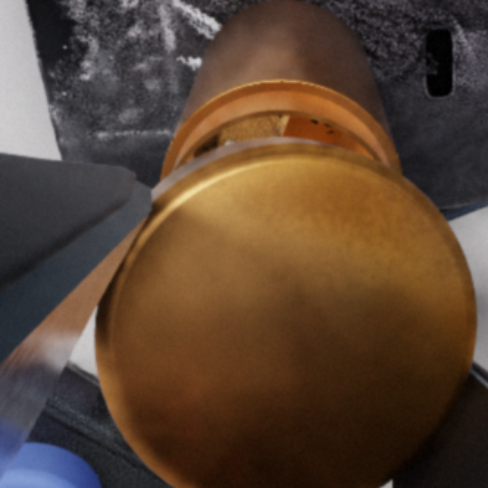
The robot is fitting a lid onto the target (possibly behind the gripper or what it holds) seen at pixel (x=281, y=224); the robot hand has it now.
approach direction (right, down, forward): [-0.02, -0.48, 0.88]
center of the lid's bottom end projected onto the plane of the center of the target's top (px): (281, 196)

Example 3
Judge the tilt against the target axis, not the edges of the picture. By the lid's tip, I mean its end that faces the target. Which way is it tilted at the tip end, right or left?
left

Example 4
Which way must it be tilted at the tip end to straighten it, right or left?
right
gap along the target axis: 27 mm
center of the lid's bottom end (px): (277, 310)
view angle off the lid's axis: 18 deg

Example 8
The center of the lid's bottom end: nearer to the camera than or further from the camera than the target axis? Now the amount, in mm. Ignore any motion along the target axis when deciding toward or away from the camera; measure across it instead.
nearer, 4 mm
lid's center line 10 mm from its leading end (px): (296, 341)

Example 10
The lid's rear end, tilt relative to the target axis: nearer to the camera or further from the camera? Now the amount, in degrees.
nearer, 18 deg
